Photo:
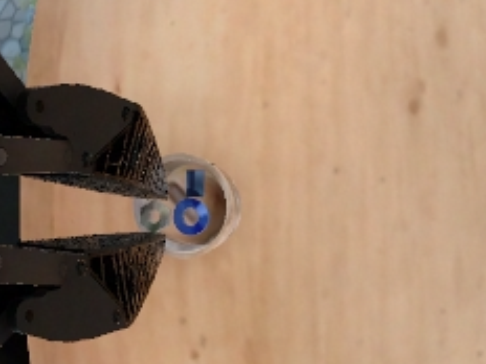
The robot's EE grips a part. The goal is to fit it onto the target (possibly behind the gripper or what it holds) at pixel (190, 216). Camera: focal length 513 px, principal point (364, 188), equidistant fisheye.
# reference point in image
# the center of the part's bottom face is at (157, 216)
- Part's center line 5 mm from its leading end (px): (153, 216)
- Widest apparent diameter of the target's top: 37 px
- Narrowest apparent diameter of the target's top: 35 px
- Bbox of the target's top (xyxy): [172, 198, 207, 235]
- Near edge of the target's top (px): (207, 217)
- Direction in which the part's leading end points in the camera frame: [-0.07, 0.06, 1.00]
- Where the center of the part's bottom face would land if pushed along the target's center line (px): (171, 216)
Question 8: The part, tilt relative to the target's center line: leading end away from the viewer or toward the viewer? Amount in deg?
Unclear from this view: probably between 38 degrees toward and 7 degrees away. A closer look or another angle would help.
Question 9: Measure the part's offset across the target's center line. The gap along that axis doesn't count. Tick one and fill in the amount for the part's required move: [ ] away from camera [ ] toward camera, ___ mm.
Toward camera, 8.5 mm
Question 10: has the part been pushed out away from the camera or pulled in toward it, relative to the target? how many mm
pushed out away from the camera, 8.5 mm
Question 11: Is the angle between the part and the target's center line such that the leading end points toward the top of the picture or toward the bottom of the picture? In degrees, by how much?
Can't tell exactly from this view: probably between 13 degrees up and 30 degrees down. A closer look or another angle would help.
